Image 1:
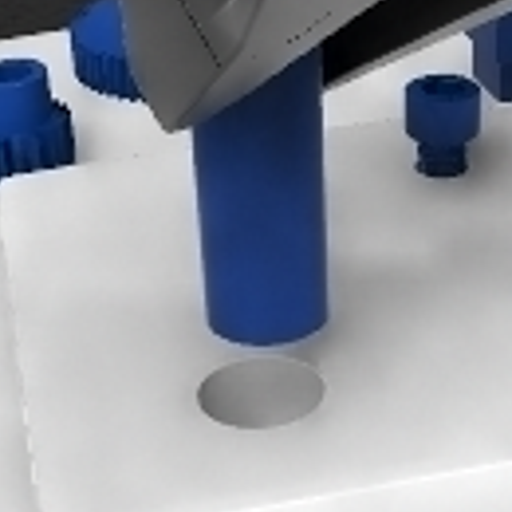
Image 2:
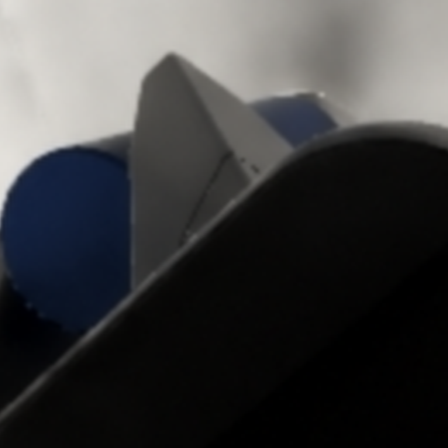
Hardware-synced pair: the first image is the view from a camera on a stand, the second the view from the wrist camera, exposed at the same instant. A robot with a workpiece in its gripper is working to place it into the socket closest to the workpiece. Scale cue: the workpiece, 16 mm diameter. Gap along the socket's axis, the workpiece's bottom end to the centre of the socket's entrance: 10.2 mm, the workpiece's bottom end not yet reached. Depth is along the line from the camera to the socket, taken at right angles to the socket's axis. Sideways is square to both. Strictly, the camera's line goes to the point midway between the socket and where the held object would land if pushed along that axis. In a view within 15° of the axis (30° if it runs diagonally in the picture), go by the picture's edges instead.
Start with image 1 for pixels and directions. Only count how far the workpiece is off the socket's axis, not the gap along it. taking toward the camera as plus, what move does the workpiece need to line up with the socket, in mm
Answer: +1.4 mm

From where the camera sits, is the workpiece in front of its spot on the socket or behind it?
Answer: behind

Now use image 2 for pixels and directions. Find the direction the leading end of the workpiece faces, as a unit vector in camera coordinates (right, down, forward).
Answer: [0.36, -0.11, 0.93]

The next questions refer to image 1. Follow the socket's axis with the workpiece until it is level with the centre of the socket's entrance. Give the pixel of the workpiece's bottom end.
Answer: (272, 383)

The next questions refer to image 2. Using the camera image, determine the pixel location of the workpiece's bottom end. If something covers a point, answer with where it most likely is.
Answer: (286, 166)

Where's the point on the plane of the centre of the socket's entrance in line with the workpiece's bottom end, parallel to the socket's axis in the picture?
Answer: (316, 149)

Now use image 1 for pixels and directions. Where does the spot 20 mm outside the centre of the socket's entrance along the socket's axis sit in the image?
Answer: (251, 258)

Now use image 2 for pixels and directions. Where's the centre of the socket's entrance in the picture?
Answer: (305, 162)

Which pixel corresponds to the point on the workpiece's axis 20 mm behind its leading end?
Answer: (216, 192)

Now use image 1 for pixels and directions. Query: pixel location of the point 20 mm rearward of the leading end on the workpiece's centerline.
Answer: (259, 175)

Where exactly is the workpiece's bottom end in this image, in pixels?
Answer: (268, 319)

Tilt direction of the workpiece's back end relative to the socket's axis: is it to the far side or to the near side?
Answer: Far side

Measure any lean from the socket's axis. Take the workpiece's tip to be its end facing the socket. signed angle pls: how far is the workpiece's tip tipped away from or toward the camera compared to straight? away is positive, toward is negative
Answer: -4°

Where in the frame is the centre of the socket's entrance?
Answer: (261, 390)

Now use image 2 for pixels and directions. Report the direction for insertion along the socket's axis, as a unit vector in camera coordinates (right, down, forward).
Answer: [0.35, -0.18, 0.92]

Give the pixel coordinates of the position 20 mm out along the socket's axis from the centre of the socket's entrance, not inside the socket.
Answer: (242, 199)

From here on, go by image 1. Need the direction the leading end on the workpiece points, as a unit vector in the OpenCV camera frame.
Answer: [0.01, 0.79, 0.61]

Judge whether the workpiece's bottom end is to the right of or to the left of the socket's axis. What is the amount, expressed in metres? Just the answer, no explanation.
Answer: Right, 0.0016 m

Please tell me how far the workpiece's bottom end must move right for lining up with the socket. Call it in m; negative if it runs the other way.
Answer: -0.0016

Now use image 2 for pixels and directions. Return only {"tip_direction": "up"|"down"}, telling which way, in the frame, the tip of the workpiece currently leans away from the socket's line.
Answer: {"tip_direction": "down"}

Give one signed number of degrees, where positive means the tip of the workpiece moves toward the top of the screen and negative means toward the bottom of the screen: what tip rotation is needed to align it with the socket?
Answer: 4

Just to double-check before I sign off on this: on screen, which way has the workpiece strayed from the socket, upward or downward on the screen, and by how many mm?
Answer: Upward, 0.7 mm

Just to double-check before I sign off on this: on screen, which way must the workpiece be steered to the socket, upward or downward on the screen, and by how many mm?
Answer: Downward, 0.7 mm
